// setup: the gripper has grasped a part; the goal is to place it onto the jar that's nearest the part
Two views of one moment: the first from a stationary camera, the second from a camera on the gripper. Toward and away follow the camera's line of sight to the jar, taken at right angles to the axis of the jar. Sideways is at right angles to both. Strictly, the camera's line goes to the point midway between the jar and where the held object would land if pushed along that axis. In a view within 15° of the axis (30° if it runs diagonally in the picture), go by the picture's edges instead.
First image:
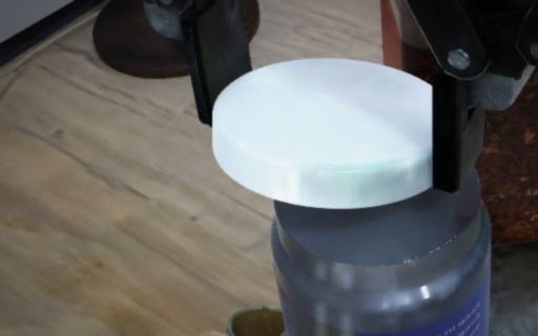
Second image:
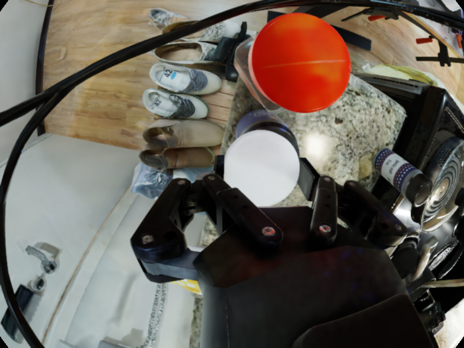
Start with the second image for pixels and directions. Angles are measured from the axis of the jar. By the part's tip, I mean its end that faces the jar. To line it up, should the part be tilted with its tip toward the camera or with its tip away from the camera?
Tilt it 12° with its tip toward the camera.

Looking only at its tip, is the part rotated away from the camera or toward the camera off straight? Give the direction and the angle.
Away from the camera, 12°

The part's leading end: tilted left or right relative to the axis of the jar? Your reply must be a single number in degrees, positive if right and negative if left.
-6

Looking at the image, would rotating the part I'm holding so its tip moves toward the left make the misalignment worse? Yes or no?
Yes
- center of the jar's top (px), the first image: x=375, y=188
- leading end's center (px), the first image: x=332, y=144
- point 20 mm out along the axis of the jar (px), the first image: x=372, y=133
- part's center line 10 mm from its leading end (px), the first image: x=333, y=111
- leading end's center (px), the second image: x=260, y=168
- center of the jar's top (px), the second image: x=270, y=159
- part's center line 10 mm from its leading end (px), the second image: x=262, y=171
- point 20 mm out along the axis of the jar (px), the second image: x=275, y=169
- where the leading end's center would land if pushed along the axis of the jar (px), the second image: x=258, y=160
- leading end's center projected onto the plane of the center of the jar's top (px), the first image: x=335, y=182

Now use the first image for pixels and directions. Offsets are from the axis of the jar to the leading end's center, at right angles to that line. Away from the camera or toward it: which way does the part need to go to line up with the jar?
toward
